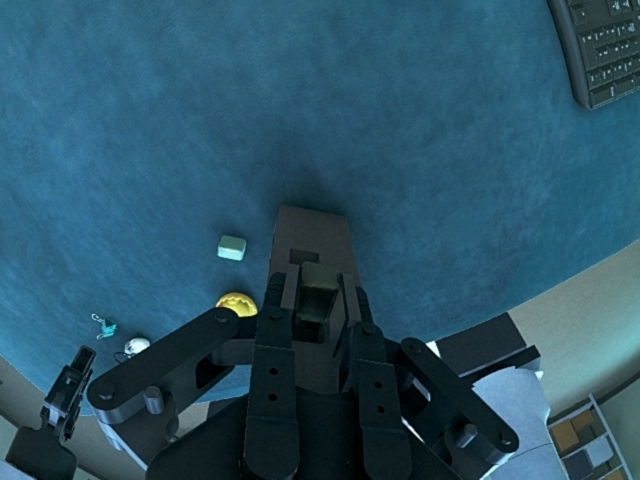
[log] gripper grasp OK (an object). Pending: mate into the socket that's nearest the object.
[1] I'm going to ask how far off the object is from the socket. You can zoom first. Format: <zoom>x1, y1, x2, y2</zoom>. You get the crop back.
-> <zoom>250, 230, 380, 360</zoom>
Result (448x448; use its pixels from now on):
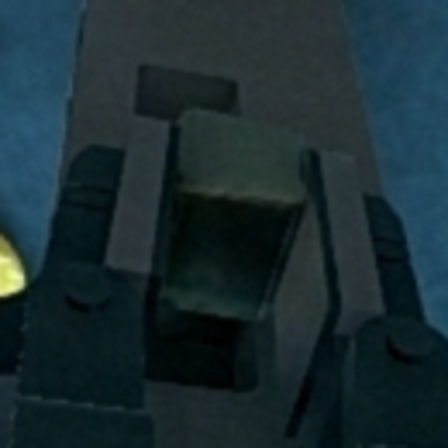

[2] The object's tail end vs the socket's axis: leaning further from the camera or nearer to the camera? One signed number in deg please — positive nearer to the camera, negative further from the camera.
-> 0

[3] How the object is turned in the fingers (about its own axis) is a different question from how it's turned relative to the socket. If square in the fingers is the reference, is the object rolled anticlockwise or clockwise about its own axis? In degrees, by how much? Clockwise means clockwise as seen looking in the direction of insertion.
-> 1 degree anticlockwise

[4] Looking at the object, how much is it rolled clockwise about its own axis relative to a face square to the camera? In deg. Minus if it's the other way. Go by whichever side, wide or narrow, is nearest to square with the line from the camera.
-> -9

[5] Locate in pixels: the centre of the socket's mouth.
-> (188, 333)

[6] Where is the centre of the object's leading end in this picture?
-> (208, 273)

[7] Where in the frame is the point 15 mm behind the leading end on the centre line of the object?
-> (230, 197)

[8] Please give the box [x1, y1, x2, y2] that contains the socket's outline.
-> [118, 275, 258, 394]

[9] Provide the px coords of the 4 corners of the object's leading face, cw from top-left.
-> (153, 223), (267, 243), (268, 326), (144, 305)

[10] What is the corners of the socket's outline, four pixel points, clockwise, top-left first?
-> (124, 275), (252, 294), (258, 394), (118, 376)

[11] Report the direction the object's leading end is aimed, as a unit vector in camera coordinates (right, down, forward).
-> [-0.22, 0.83, 0.51]

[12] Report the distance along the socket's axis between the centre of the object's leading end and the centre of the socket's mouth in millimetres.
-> 13.2 mm

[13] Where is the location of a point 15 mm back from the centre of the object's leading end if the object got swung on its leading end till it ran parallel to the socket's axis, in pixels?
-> (232, 198)

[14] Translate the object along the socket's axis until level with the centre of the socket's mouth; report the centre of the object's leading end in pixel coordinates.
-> (190, 331)
